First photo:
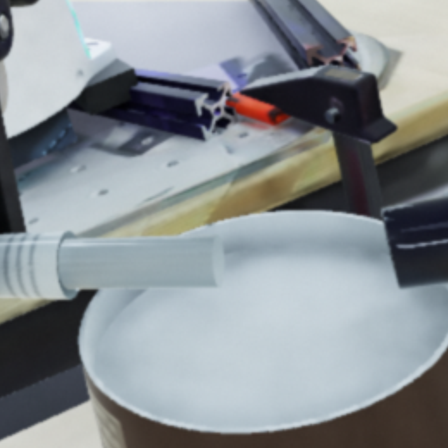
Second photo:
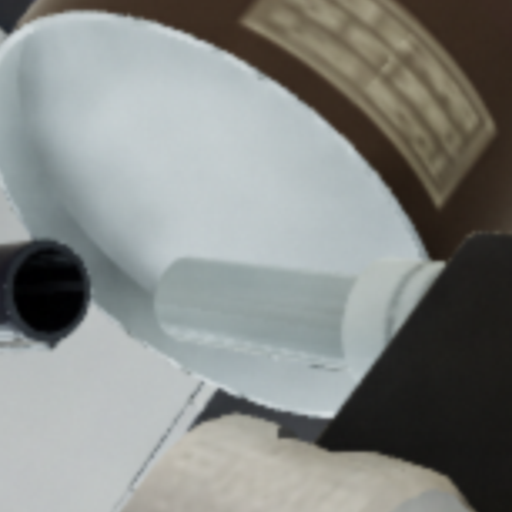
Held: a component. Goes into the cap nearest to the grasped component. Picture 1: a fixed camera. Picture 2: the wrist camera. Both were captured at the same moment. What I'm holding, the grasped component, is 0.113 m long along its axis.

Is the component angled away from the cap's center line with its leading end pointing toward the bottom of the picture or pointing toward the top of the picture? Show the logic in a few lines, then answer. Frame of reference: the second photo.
Leading end at (187, 297)
20 mm back along its center line: (329, 318)
If it were straight, that would be at (328, 287)
The difference has a component of 31.1 px toward the bottom of the picture
At about 10.59 px/mm, that's 31.1 / 10.59 = 2.9 mm
Its back end leans asin(2.9 / 20) = 8° that way, so its leading end points toward the top of the picture
So: up

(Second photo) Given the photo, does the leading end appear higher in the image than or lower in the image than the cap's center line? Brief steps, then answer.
Leading end at (187, 297), cap at (49, 290)
Gap along the axis ≈ 25.5 mm
Pushed straight in, it lands at (46, 308)
Its miss has a component of 17.3 px toward the bottom of the picture
Scale that way ≈ 8.24 px/mm
Offset = 17.3 / 8.24 = 2.1 mm
So: lower
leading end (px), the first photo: (218, 261)
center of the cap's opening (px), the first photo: (389, 248)
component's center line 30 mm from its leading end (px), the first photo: (51, 264)
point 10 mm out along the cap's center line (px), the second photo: (100, 285)
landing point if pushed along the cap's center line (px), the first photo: (386, 234)
